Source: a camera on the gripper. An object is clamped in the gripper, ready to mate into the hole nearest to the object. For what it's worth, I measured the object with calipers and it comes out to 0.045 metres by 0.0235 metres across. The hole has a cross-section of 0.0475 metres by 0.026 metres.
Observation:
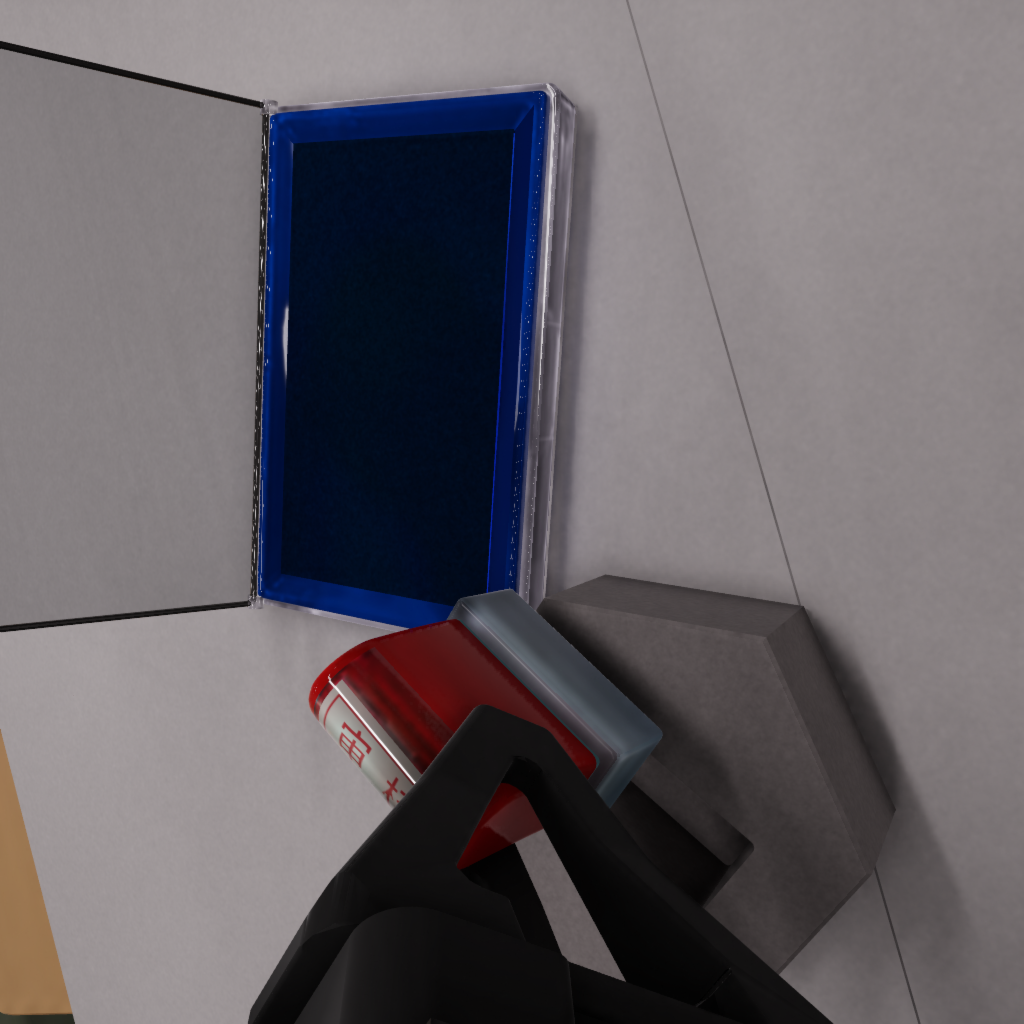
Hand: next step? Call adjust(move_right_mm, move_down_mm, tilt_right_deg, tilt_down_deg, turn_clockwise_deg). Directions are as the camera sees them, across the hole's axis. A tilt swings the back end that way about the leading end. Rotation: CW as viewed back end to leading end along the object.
adjust(12.6, 26.1, 7, 2, 0)

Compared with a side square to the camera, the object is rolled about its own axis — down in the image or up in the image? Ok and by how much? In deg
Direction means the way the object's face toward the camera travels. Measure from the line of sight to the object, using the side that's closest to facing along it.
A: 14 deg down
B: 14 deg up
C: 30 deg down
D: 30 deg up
D
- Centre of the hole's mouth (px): (632, 809)
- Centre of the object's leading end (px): (556, 698)
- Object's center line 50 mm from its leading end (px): (393, 758)
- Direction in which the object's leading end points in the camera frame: [0.58, -0.05, 0.82]
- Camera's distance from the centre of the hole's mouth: 22.5 cm
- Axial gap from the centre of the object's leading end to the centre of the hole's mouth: 0.012 m
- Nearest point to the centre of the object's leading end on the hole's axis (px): (611, 830)
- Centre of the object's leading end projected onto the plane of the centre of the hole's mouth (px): (579, 683)
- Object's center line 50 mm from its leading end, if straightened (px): (424, 777)
